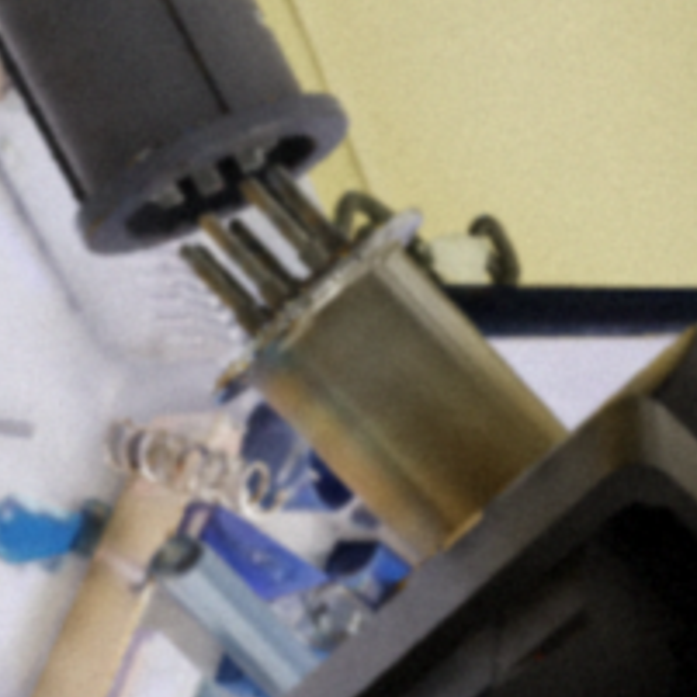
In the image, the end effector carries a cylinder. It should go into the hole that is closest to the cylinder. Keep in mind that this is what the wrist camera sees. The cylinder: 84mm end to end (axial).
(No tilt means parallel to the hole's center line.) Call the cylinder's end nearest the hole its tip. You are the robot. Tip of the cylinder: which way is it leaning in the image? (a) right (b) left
b

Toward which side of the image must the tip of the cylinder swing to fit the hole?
Right
